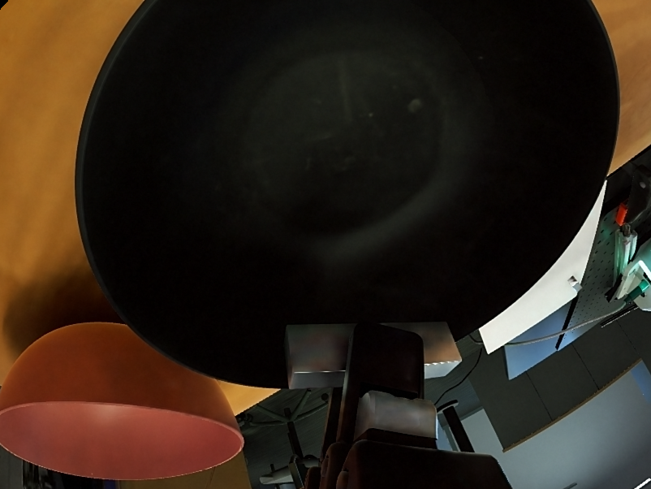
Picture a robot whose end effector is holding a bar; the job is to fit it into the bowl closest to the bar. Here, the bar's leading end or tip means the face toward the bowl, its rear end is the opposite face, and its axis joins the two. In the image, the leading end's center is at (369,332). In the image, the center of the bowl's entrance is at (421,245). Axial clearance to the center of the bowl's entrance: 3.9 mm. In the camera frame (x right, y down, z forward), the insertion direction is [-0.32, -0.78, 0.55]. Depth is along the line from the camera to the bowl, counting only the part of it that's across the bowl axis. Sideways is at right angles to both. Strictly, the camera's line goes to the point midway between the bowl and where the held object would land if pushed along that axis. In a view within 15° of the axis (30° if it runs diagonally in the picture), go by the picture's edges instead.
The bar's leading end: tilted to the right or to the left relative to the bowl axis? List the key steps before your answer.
Leading end at (369,332)
10 mm back along its center line: (376,358)
If it were straight, that would be at (379,357)
The difference has a component of 4.0 px to the left
At about 3.03 px/mm, that's 4.0 / 3.03 = 1.3 mm
Its rear end leans asin(1.3 / 10) = 7° that way, so its leading end points to the right
Answer: right
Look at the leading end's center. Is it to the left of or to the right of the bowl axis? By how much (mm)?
27.2 mm left
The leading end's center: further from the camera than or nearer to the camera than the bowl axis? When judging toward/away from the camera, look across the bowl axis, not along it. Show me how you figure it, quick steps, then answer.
Leading end at (369,332), bowl at (421,245)
Gap along the axis ≈ 3.9 mm
Pushed straight in, it lands at (365,323)
Its miss has a component of 42.1 px further from the camera
Scale that way ≈ 1.76 px/mm
Offset = 42.1 / 1.76 = 23.9 mm
Answer: further
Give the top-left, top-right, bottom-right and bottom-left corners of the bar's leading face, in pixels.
(286,323), (447,320), (431,338), (282,345)
